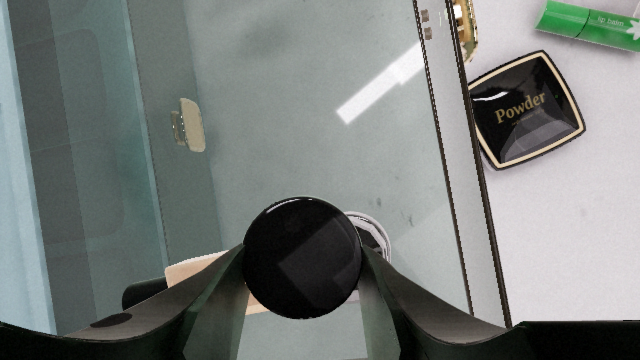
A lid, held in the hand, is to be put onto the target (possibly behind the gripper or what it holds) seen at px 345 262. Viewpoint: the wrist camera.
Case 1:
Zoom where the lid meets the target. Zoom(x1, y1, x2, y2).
zoom(190, 120, 430, 360)
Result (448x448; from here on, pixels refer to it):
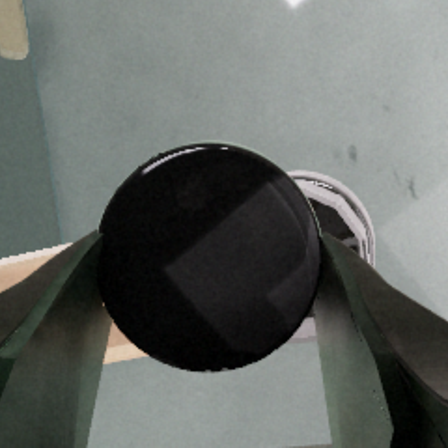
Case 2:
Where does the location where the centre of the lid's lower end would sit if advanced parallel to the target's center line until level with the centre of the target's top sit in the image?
(230, 226)
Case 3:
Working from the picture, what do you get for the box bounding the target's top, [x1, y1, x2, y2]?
[214, 188, 368, 344]
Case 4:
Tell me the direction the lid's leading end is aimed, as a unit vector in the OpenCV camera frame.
[-0.01, 0.03, 1.00]
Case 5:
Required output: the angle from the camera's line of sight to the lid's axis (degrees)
10°
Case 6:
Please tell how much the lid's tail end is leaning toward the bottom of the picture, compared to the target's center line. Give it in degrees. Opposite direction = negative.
-2
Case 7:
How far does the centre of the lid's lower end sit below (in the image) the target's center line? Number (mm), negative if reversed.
-9.3
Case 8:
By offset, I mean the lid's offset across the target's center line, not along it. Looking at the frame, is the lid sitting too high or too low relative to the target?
Too high
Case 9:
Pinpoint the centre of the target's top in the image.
(289, 266)
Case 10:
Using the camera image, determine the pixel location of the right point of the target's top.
(370, 269)
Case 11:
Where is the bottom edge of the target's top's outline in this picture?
(289, 345)
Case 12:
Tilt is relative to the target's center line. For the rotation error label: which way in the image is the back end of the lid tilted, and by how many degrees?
Right, 11°
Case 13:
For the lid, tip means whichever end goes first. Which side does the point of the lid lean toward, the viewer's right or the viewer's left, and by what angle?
The viewer's left, 11°
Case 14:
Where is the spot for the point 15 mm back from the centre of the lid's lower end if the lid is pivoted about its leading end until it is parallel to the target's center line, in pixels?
(194, 257)
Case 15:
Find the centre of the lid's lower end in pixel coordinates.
(211, 242)
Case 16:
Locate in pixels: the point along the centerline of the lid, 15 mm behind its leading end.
(209, 255)
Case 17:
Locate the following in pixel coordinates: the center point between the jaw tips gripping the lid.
(210, 220)
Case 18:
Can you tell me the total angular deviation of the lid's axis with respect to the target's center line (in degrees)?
11°
